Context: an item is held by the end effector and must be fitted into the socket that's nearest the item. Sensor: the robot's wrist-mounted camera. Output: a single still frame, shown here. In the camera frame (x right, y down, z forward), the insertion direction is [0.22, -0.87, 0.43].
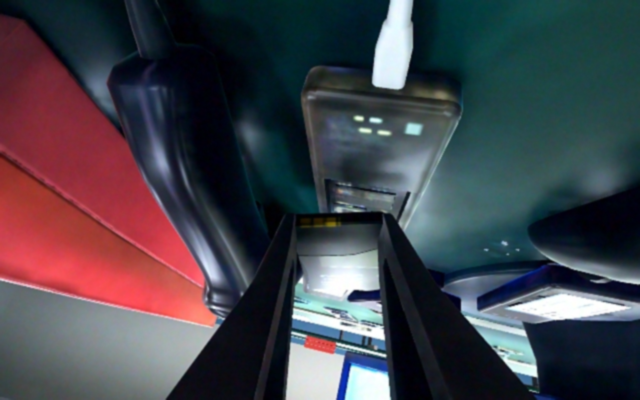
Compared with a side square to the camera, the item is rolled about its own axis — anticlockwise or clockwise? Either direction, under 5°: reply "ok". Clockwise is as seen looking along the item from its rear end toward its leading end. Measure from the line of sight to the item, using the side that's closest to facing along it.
ok
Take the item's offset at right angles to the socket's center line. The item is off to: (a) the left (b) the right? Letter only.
a
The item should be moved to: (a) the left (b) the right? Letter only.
b
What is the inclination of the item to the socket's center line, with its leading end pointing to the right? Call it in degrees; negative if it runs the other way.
-11
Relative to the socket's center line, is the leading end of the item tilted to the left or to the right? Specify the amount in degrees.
Left, 11°
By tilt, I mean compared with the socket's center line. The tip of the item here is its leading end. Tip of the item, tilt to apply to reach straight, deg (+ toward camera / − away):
12°
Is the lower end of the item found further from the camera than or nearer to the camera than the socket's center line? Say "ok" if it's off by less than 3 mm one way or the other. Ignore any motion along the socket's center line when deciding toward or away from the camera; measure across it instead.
Nearer
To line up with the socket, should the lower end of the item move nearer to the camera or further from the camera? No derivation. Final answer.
Further
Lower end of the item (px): (338, 248)
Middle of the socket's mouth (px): (362, 213)
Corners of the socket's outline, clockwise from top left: (323, 178), (412, 191), (391, 238), (329, 227)
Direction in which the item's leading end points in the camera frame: [0.02, -0.78, 0.63]
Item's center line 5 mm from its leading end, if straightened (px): (336, 259)
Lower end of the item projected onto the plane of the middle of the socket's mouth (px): (348, 199)
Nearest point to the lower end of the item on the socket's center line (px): (354, 259)
